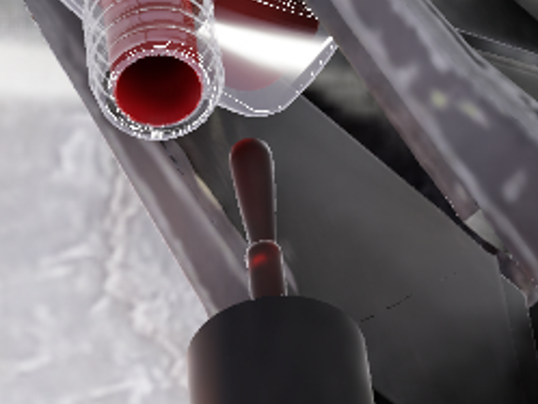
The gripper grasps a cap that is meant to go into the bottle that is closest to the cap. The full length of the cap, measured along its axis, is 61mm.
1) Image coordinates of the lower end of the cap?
(249, 149)
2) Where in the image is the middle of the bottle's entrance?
(158, 91)
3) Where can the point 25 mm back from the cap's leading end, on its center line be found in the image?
(273, 357)
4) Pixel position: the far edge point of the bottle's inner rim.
(163, 124)
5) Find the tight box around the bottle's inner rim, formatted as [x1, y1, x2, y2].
[116, 57, 200, 124]
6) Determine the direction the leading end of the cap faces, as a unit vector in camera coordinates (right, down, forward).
[-0.11, -0.84, 0.54]
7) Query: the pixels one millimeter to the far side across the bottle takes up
9.3
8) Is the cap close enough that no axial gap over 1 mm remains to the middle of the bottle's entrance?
yes
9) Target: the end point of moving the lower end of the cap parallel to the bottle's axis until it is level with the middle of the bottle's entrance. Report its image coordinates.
(249, 146)
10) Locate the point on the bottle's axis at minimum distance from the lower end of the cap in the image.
(158, 94)
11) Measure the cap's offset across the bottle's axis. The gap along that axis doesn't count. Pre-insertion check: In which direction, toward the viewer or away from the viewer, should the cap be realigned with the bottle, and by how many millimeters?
Toward the viewer, 7.2 mm
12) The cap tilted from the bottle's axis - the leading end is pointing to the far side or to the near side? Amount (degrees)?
near side, 1°
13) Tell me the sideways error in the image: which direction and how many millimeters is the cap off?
Right, 7.5 mm
